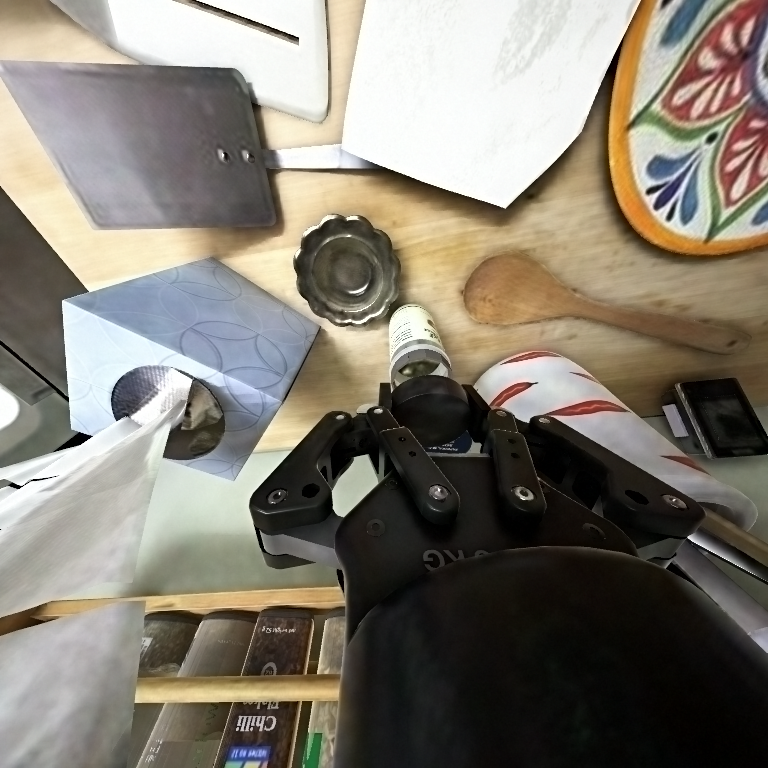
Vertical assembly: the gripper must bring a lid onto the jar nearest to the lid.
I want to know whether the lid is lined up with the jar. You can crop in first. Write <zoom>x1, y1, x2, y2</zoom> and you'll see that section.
<zoom>380, 350, 500, 470</zoom>
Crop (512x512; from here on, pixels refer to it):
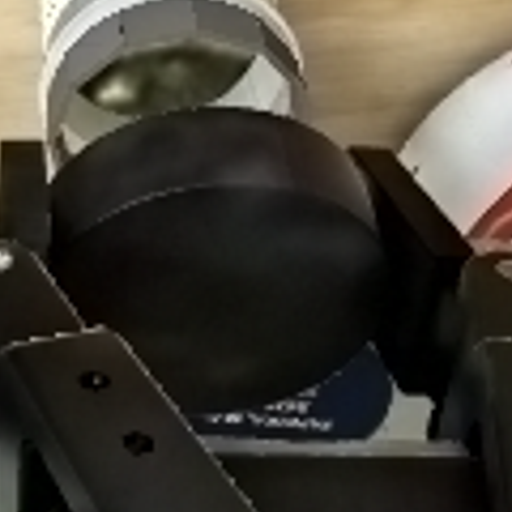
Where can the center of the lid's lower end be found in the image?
[197, 235]
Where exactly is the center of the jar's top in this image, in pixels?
[180, 144]
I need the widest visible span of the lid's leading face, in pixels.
340 px
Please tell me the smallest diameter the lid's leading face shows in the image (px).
233 px
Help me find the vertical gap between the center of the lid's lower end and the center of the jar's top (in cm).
2.4 cm
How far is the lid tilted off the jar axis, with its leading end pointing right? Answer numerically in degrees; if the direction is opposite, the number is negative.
1
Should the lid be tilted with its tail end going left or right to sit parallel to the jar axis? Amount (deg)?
Right, 1°
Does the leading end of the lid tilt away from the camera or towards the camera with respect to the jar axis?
Towards
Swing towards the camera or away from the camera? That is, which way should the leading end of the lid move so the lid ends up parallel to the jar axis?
Away
